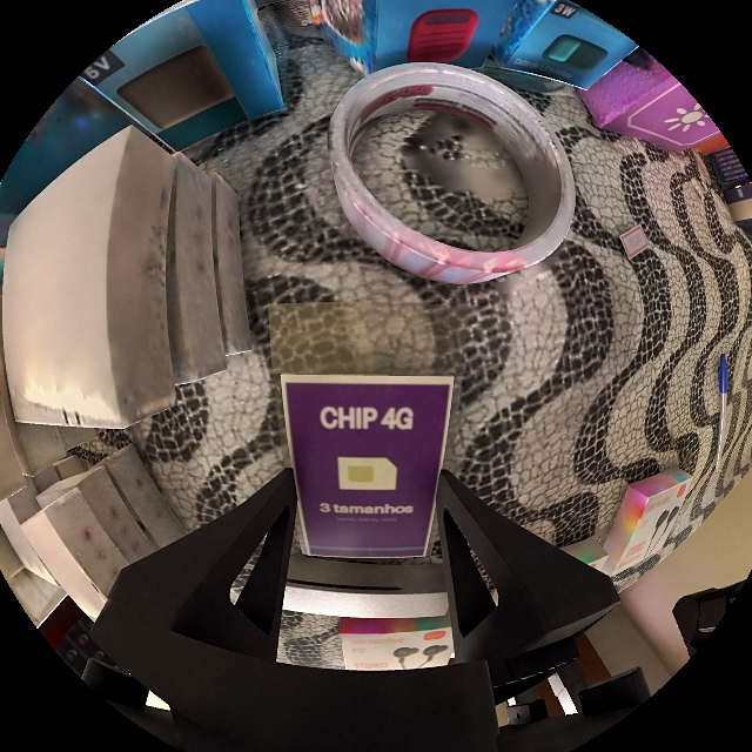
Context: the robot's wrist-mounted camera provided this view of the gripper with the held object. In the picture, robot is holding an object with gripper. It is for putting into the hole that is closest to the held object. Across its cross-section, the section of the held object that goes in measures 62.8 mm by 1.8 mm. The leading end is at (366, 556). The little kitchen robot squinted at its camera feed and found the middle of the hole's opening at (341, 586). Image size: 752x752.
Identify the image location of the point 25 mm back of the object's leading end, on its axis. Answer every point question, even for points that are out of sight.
(366, 523)

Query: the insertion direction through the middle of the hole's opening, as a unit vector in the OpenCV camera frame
[-0.07, 0.98, 0.17]

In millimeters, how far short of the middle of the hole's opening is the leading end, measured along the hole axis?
21.5 mm

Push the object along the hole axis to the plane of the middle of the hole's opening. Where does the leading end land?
(364, 583)

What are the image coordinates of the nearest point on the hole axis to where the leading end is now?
(341, 560)

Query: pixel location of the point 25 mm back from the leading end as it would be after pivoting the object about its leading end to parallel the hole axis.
(369, 518)

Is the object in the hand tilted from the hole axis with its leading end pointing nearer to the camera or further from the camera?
Further

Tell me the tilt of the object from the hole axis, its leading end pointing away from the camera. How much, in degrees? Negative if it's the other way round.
8

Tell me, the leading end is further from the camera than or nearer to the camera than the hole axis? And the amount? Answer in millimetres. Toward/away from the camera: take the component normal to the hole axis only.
3.5 mm further

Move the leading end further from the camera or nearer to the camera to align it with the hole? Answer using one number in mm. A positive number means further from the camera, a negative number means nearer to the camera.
-3.5

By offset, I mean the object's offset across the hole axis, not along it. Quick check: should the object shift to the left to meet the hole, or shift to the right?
It should shift to the left.
